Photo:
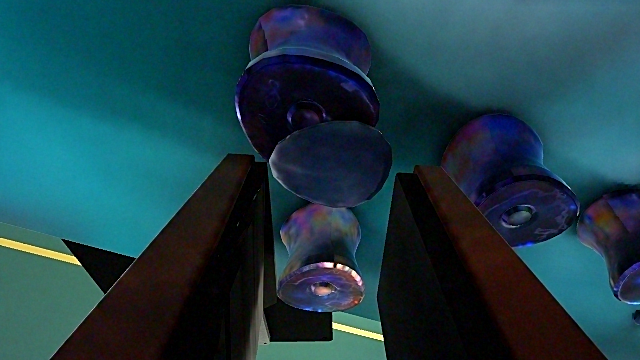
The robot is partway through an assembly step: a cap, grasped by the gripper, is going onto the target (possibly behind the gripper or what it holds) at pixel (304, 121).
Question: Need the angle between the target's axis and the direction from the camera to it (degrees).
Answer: 35°

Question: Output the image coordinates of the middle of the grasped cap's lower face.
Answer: (333,164)

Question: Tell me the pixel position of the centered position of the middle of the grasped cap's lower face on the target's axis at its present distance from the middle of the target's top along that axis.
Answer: (303,134)

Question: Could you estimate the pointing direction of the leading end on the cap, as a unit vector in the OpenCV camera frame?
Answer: [0.03, -0.74, 0.67]

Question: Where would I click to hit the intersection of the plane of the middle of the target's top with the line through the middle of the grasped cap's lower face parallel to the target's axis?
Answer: (332,151)

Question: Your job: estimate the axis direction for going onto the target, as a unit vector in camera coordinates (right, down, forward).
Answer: [0.01, -0.69, 0.73]

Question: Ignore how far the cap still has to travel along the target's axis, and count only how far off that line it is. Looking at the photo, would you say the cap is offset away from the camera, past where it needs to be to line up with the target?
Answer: Yes

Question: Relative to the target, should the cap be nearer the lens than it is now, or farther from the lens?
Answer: Nearer

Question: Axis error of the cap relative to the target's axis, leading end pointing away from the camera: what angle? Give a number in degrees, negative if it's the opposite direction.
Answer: -4
